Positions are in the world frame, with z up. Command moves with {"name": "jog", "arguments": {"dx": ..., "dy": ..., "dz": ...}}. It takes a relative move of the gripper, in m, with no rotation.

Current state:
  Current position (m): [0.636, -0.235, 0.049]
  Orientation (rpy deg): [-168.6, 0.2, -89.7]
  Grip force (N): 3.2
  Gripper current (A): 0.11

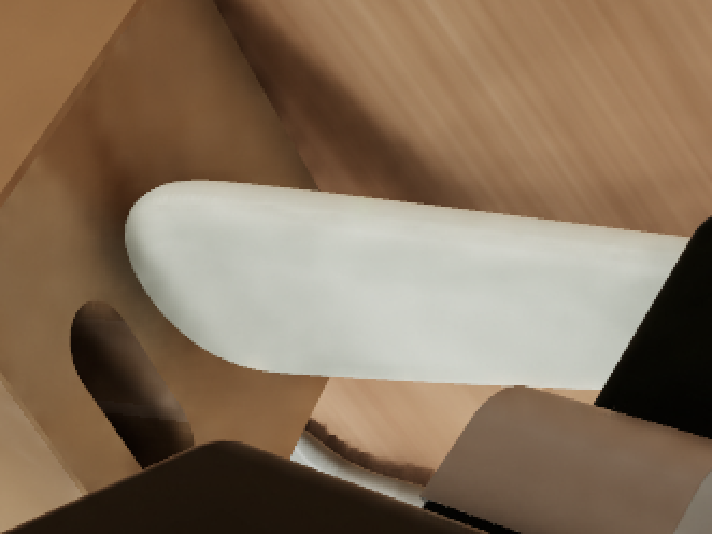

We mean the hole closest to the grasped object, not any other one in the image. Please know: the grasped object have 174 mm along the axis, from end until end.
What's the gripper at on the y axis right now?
-0.235

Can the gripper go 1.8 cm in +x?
{"name": "jog", "arguments": {"dx": 0.018, "dy": 0.000, "dz": 0.000}}
